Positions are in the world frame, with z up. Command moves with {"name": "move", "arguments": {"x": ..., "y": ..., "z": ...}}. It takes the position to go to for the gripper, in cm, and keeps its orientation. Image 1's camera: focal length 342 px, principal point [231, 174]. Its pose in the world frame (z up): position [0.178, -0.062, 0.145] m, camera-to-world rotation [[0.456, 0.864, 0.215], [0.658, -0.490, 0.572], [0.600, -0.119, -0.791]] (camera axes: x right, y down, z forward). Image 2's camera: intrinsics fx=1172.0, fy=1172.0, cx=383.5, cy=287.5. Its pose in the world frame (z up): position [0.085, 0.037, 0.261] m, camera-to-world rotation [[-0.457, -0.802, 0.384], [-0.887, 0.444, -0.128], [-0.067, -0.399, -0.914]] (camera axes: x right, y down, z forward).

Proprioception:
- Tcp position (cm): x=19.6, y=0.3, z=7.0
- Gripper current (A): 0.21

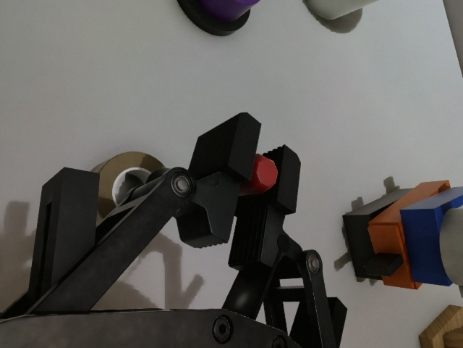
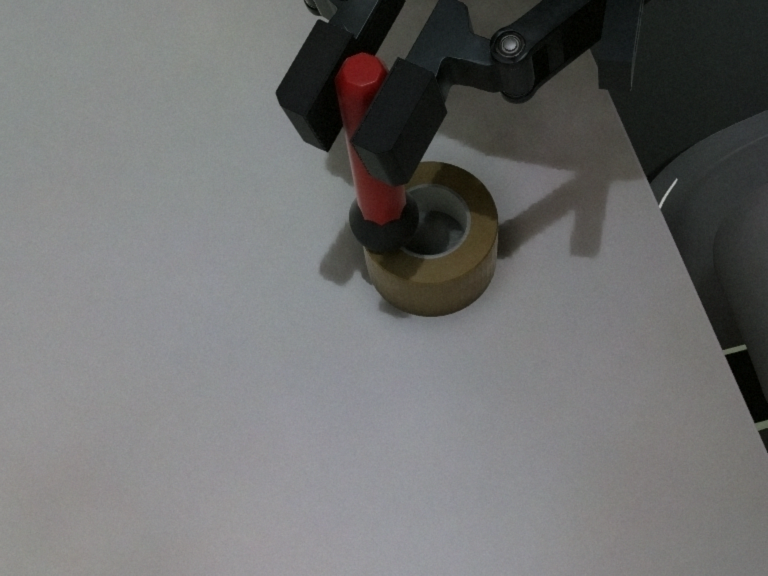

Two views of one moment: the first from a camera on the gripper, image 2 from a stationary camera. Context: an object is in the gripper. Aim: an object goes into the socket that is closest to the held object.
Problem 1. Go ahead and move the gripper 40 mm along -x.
{"name": "move", "arguments": {"x": 15.6, "y": 0.3, "z": 7.0}}
